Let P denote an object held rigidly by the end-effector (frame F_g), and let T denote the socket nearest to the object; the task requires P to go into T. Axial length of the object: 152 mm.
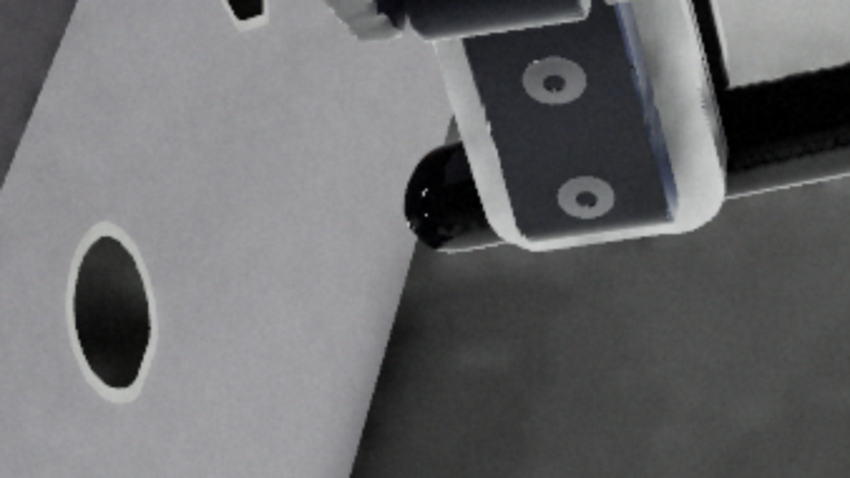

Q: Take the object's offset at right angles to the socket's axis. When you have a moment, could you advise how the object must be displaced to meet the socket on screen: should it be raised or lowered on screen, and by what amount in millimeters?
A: Lowered, 3 mm

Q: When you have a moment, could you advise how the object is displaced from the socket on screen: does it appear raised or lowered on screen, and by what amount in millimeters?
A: Raised, 3 mm

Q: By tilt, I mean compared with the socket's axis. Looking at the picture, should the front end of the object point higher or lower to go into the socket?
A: lower

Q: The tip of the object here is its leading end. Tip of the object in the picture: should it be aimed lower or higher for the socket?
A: lower

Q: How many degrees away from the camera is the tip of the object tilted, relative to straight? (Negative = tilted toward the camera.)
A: -10°

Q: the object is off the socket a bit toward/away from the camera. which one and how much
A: toward, 1 mm

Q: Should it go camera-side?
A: No.
